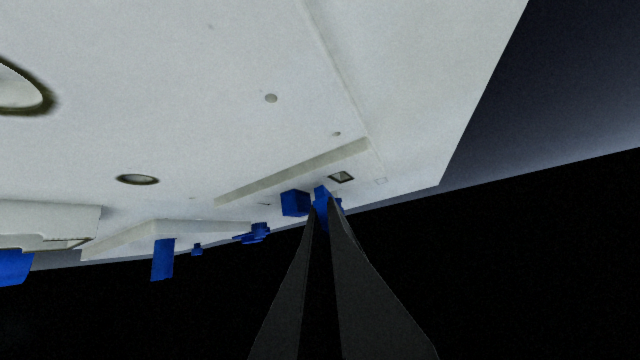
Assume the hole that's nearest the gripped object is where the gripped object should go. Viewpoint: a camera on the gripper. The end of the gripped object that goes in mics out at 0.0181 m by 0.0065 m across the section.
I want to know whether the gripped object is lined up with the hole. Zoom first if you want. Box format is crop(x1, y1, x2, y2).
crop(260, 140, 360, 240)
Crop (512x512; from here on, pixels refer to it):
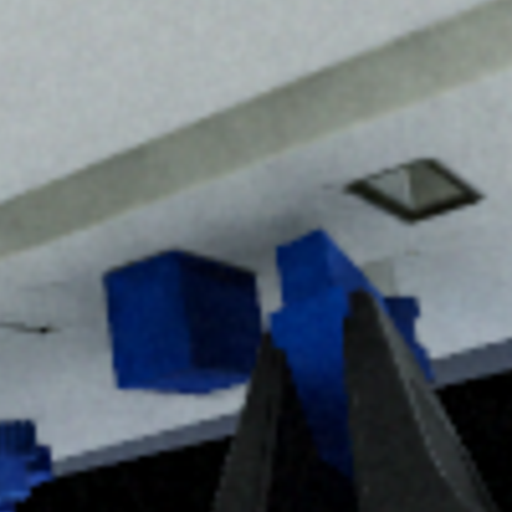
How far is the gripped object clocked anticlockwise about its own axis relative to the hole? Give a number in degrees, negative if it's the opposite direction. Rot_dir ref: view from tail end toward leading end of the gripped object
-3
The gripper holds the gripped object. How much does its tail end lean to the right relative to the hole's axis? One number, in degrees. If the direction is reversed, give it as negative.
1
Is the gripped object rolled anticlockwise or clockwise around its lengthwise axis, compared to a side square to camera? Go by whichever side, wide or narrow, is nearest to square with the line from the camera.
anticlockwise
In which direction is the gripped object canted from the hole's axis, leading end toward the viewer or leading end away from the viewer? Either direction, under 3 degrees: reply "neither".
away
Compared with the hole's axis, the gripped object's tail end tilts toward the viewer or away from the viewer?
toward
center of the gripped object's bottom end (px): [331, 273]
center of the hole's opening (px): [418, 193]
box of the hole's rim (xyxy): [355, 162, 473, 219]
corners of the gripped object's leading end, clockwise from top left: [274, 247], [320, 226], [383, 296], [340, 314]
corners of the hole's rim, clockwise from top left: [355, 186], [421, 162], [473, 200], [415, 219]
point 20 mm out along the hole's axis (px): [455, 346]
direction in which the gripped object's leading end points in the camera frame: [-0.15, -0.74, 0.65]
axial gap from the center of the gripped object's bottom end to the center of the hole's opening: 7.9 mm
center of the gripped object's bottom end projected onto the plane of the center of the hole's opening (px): [319, 214]
